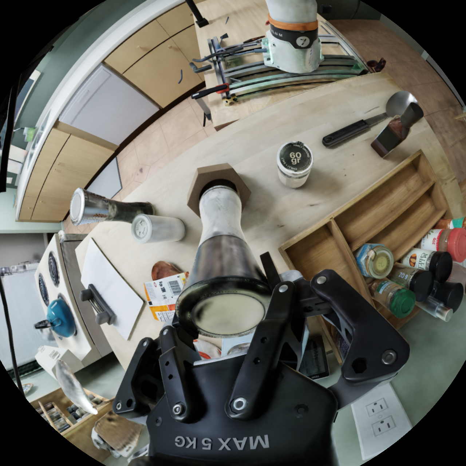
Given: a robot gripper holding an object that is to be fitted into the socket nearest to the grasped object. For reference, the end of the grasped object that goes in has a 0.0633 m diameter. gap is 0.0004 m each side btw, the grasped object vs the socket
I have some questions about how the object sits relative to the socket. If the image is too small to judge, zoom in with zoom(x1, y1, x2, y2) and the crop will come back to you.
zoom(130, 110, 350, 330)
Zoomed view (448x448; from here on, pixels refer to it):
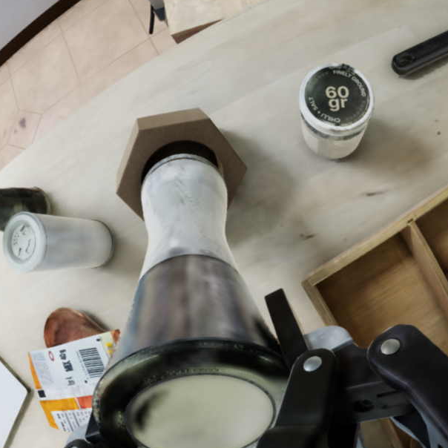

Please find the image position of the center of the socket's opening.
(182, 180)

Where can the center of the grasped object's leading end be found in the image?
(184, 195)

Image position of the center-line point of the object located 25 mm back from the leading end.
(184, 208)

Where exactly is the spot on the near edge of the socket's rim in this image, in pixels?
(167, 143)

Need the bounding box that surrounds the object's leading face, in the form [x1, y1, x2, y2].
[141, 153, 227, 234]

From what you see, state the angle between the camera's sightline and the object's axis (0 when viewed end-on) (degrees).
20.3

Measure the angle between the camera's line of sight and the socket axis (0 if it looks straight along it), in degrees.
23.4

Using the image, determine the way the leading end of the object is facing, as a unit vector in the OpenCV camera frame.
[-0.08, -0.48, 0.87]

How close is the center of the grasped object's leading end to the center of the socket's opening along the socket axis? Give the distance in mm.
16.6 mm

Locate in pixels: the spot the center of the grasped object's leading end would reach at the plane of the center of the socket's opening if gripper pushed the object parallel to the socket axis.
(180, 186)

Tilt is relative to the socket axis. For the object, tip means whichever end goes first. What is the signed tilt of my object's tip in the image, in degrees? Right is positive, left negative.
6.1°

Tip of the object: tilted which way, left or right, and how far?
6.1° to the right

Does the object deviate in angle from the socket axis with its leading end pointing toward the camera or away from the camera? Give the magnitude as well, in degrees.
6.3 degrees away

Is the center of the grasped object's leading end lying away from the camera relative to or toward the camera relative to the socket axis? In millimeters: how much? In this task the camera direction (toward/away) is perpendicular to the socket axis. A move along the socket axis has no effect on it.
4.4 mm away

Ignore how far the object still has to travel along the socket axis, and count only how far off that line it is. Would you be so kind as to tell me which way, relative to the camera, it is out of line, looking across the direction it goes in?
Away from the camera

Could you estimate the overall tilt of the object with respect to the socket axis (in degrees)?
8.8
